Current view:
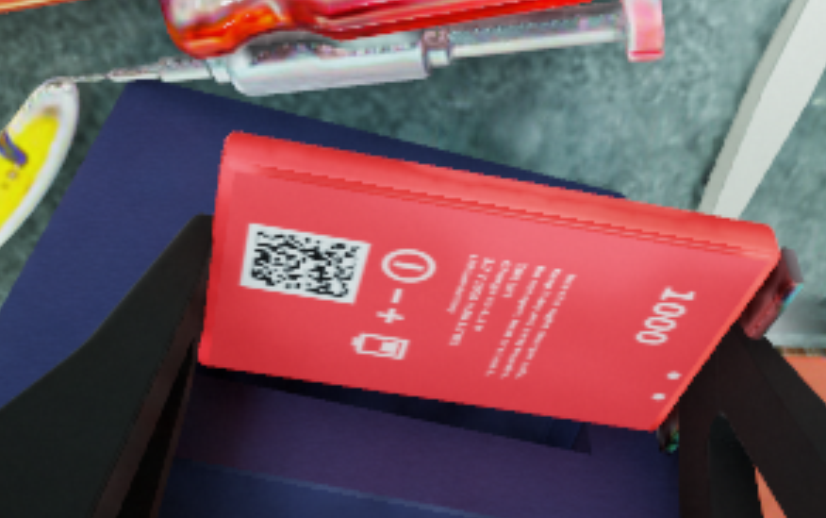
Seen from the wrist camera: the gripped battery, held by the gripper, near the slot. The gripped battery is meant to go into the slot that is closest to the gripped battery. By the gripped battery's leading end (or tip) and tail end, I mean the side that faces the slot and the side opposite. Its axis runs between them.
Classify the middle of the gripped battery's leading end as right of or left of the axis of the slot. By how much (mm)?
Right, 12.7 mm

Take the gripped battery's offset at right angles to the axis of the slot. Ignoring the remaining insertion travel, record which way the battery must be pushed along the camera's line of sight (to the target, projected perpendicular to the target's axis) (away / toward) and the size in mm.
Toward, 2.6 mm

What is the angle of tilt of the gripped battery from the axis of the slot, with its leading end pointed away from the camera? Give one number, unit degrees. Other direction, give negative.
13.0

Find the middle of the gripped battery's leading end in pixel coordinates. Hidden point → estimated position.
(443, 391)

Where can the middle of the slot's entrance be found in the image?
(353, 379)

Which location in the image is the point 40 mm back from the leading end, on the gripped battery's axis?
(518, 211)

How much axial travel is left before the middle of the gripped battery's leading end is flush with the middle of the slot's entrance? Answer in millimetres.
1.1 mm

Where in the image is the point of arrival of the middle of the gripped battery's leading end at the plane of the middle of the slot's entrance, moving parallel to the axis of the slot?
(441, 396)
